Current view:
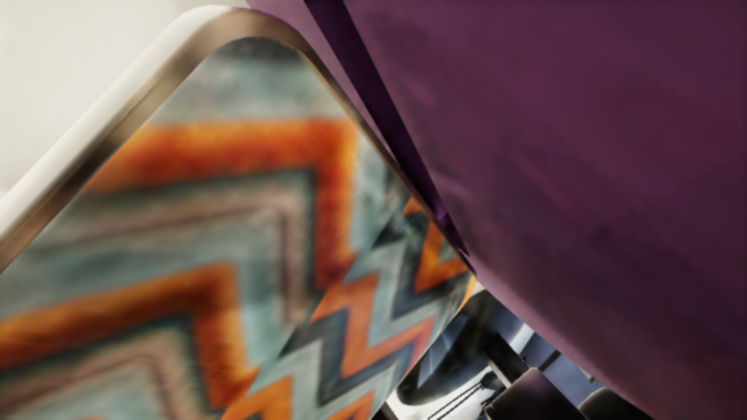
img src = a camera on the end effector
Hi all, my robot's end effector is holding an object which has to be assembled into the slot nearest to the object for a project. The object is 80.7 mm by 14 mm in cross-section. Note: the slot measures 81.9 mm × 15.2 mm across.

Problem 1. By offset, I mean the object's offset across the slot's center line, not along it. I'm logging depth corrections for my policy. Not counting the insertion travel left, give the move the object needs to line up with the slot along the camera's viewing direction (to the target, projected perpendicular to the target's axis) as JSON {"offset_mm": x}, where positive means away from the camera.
{"offset_mm": 3.4}
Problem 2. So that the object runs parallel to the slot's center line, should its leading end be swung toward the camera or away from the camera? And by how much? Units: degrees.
Toward, 2°
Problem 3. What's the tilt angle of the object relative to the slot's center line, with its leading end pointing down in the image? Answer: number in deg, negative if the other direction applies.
-8
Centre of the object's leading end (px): (406, 190)
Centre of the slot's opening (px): (400, 146)
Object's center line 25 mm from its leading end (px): (317, 294)
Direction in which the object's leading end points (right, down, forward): [0.65, -0.76, 0.07]
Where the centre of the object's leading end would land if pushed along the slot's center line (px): (427, 171)
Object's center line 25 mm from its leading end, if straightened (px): (303, 279)
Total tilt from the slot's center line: 8°
